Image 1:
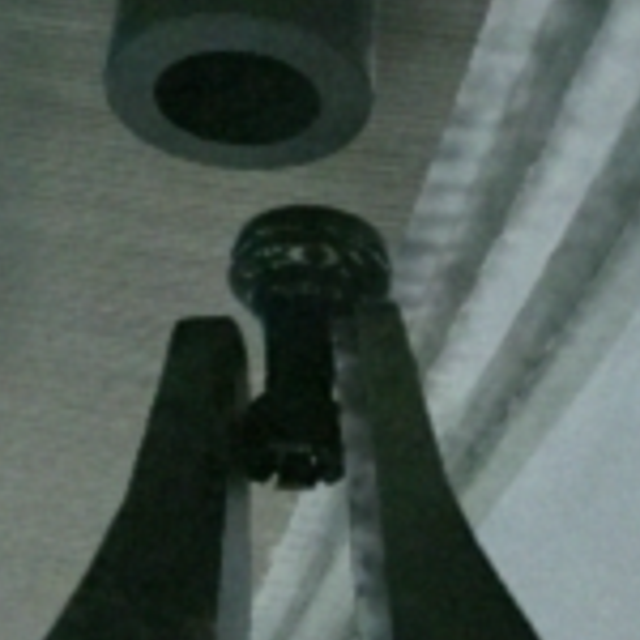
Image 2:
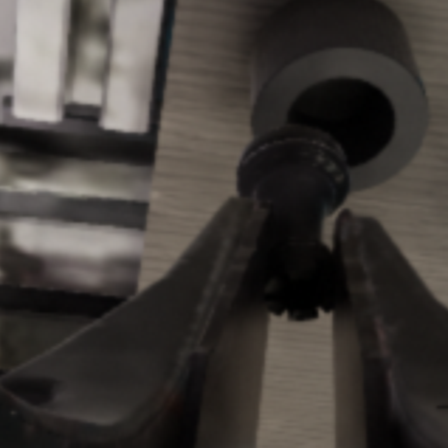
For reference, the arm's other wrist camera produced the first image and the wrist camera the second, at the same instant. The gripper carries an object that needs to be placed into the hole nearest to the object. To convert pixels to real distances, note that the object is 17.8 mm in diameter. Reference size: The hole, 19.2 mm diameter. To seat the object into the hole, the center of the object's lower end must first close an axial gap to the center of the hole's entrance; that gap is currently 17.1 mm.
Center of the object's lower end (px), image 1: (312, 248)
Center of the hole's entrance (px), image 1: (237, 100)
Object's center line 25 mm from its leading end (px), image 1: (293, 449)
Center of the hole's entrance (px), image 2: (340, 124)
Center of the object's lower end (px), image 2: (291, 165)
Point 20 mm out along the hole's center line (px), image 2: (351, 193)
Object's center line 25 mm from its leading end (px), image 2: (301, 283)
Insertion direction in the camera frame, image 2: [0.00, -0.56, 0.83]
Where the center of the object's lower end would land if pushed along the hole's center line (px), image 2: (286, 108)
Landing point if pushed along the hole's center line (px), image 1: (320, 119)
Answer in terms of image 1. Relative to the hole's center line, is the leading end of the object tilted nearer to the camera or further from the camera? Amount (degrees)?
Further, 6°
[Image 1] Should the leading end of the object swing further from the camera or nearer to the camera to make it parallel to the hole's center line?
Nearer
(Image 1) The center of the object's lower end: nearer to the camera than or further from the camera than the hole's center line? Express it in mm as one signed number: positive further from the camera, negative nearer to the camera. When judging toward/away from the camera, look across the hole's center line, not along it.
3
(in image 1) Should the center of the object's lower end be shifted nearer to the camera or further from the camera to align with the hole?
Nearer
